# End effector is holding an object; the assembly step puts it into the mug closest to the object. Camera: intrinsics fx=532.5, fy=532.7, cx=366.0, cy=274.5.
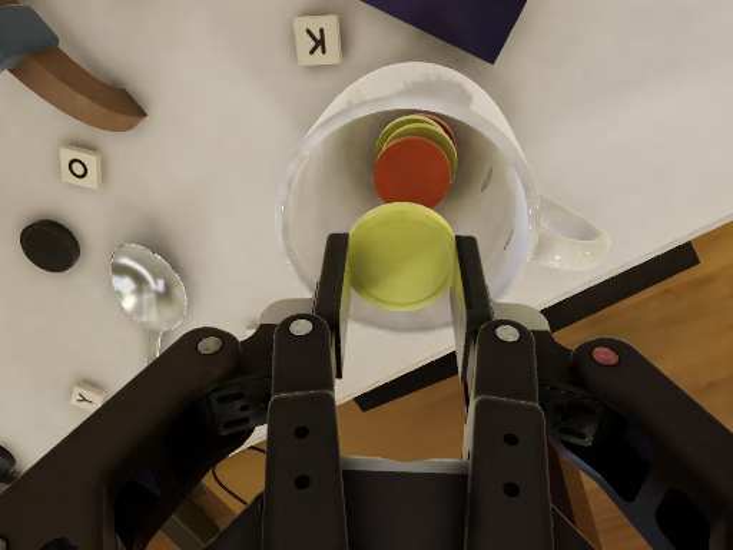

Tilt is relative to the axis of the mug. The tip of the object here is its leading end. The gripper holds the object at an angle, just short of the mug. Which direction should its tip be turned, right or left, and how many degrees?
Right, 4 degrees
